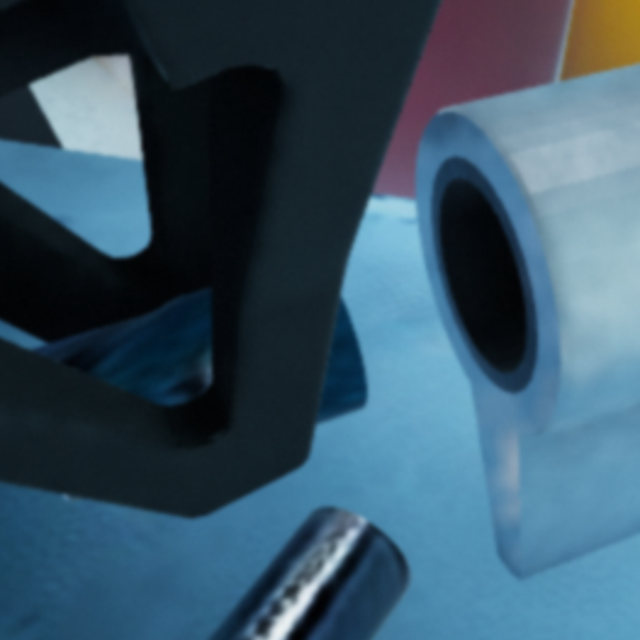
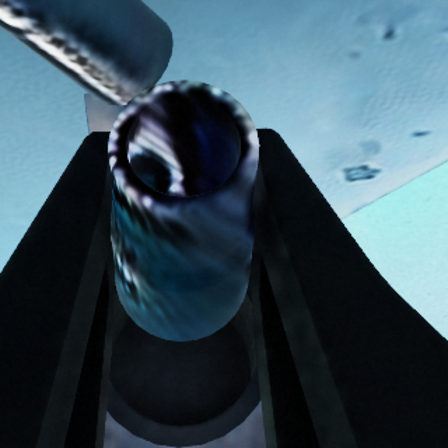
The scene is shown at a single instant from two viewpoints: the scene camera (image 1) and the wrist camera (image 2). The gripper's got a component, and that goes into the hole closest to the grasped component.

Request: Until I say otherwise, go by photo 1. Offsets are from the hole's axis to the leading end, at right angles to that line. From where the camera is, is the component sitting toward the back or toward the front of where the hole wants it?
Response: back

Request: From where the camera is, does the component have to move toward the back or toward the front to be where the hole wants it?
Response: front

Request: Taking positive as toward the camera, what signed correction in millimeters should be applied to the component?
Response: +2 mm

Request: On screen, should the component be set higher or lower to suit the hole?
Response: higher

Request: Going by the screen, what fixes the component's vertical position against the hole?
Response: Bring it higher

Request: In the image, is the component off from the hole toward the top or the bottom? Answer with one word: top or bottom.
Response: bottom

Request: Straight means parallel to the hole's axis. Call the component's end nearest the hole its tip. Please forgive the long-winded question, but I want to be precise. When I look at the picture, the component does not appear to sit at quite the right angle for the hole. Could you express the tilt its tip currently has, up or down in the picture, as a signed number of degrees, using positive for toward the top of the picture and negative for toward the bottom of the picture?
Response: +1.6°
